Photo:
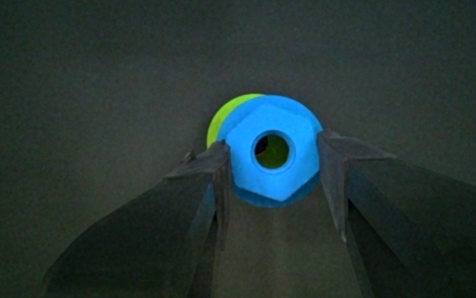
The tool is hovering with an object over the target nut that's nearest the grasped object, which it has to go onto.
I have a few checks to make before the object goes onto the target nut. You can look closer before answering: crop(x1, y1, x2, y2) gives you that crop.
crop(160, 50, 370, 260)
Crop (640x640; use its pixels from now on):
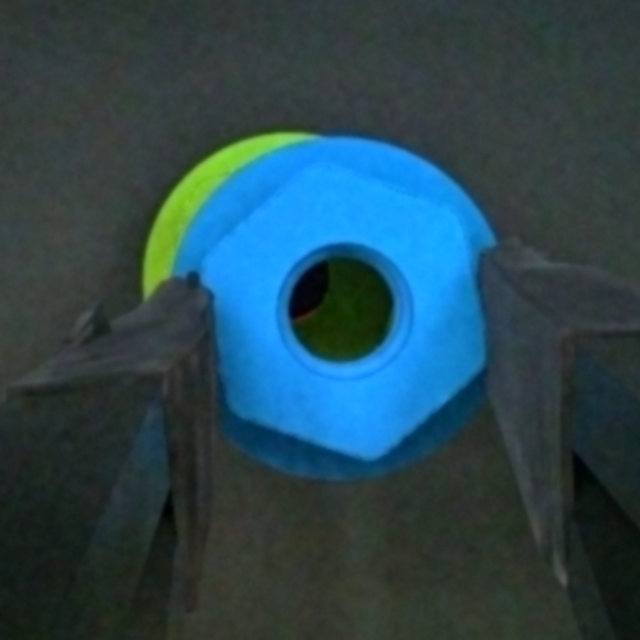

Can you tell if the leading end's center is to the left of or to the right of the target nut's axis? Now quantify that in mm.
Right, 6.3 mm

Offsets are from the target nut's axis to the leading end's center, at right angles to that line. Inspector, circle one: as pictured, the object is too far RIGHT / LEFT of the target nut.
Right

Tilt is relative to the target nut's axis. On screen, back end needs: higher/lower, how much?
Higher, 2°

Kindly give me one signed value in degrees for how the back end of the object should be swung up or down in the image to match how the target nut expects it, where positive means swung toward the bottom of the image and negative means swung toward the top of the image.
-2°

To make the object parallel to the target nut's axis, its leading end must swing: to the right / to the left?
Right

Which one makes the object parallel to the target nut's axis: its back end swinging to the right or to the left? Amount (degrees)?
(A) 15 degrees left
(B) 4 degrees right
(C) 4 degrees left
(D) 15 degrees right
C

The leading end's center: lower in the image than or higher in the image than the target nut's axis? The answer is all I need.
Lower

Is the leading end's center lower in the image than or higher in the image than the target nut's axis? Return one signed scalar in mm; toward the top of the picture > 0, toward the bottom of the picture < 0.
-3.6

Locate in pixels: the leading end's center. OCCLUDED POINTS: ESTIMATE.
(337, 308)

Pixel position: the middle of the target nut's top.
(282, 276)

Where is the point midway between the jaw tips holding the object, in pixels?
(344, 291)

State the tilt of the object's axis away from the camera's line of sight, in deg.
3 degrees

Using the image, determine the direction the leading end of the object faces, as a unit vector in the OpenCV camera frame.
[0.01, -0.02, 1.00]

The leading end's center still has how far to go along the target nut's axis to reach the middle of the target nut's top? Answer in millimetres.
Unclear from nearly end-on: about 9 to 27 mm. A look from the side would help.

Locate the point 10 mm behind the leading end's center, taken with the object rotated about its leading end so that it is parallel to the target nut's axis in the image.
(334, 306)

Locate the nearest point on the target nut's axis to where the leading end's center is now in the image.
(274, 272)

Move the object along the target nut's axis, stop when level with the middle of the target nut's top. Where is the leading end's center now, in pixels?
(340, 310)
